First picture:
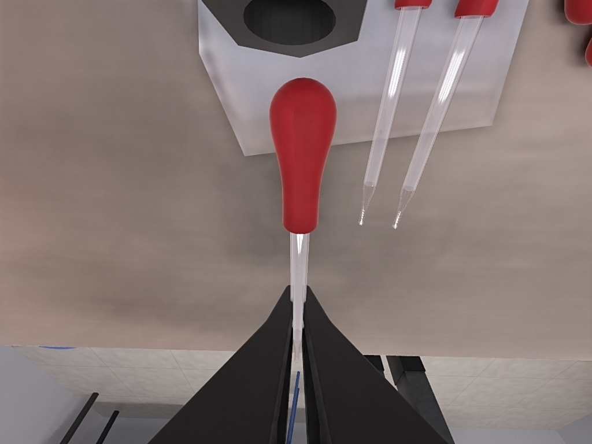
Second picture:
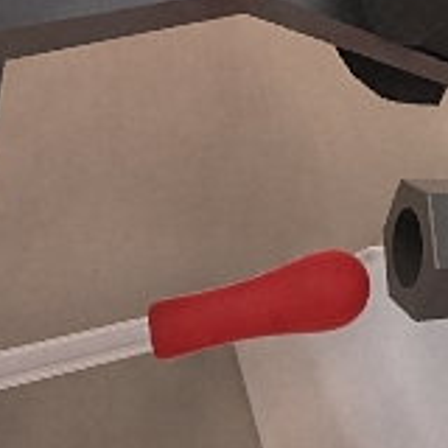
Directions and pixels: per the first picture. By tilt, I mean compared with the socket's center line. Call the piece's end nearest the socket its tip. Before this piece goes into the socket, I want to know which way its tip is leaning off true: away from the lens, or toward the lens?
Toward the lens
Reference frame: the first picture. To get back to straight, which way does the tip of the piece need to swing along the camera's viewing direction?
Away from the camera
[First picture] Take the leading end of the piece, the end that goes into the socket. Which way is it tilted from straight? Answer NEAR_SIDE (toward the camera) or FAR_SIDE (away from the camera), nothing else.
NEAR_SIDE
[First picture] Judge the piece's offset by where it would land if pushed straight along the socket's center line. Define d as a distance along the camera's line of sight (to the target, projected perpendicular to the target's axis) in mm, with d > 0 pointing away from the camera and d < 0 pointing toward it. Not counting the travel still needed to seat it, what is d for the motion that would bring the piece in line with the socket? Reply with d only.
-6.0
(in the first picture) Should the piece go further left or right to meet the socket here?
left
